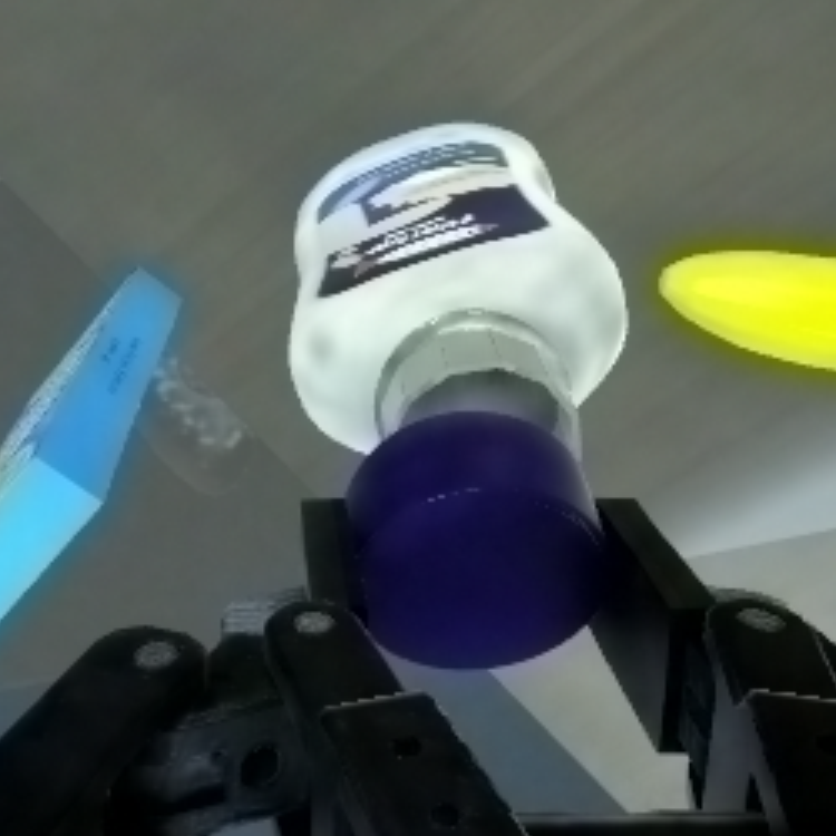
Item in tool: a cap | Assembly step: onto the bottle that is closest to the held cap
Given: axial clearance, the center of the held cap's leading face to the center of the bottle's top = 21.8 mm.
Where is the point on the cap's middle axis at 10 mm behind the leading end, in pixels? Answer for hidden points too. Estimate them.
(471, 551)
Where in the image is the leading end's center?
(461, 506)
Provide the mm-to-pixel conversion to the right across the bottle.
5.5
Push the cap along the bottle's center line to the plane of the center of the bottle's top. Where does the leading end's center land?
(447, 440)
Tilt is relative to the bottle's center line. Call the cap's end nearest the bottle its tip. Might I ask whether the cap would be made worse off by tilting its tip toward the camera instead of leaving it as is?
Yes
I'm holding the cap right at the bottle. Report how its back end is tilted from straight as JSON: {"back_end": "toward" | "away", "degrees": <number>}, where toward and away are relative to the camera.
{"back_end": "away", "degrees": 11}
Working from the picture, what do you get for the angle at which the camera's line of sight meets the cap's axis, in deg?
45
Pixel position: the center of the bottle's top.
(483, 450)
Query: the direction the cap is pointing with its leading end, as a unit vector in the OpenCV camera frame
[-0.01, -0.58, 0.81]
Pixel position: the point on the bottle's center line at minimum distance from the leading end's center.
(502, 516)
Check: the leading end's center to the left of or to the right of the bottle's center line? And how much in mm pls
6.1 mm left
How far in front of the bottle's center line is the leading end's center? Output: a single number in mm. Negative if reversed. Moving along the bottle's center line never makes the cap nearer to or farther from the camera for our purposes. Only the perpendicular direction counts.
+3.6
